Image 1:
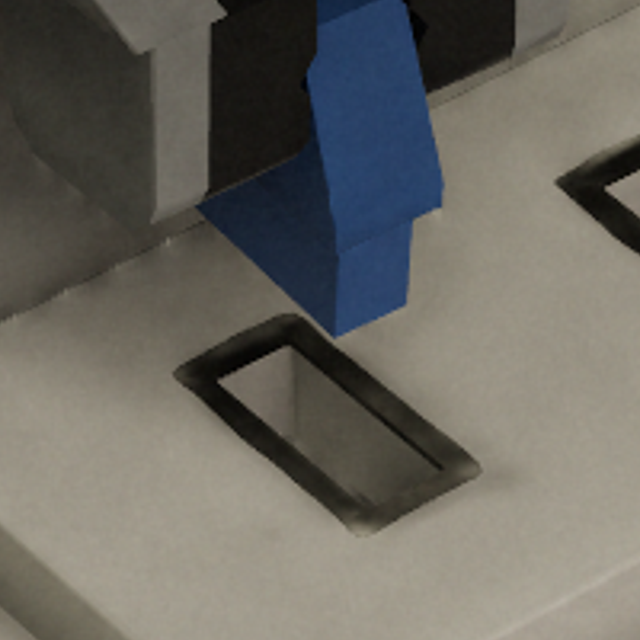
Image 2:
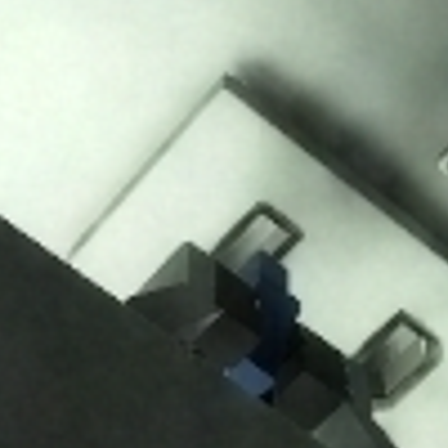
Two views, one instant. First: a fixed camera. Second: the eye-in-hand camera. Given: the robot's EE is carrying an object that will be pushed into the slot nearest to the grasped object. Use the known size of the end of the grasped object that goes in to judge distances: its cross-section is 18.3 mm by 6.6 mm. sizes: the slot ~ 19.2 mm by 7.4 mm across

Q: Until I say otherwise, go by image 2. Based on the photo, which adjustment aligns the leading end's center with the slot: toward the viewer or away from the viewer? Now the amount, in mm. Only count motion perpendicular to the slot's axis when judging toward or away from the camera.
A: away, 2.1 mm
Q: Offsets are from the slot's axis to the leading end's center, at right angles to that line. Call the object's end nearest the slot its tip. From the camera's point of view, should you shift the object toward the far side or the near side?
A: The far side
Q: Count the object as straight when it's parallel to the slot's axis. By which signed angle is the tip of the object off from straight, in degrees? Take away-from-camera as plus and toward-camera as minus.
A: -4°
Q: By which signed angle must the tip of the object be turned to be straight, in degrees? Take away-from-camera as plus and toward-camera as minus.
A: +4°
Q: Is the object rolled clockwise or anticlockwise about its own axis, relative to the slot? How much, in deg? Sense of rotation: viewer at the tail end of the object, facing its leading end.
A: clockwise, 1°
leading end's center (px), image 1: (295, 251)
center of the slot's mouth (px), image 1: (327, 422)
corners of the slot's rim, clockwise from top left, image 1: (209, 376), (288, 335), (448, 469), (367, 511)
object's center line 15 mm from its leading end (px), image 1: (304, 94)
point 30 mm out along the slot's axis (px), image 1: (322, 105)
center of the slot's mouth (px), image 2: (243, 258)
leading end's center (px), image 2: (241, 290)
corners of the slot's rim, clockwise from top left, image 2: (261, 213), (291, 235), (227, 302), (197, 280)
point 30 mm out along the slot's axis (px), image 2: (240, 343)
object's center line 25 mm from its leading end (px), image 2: (235, 379)
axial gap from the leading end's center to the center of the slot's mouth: 16.1 mm
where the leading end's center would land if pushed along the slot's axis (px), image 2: (243, 248)
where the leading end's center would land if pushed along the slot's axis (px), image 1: (299, 419)
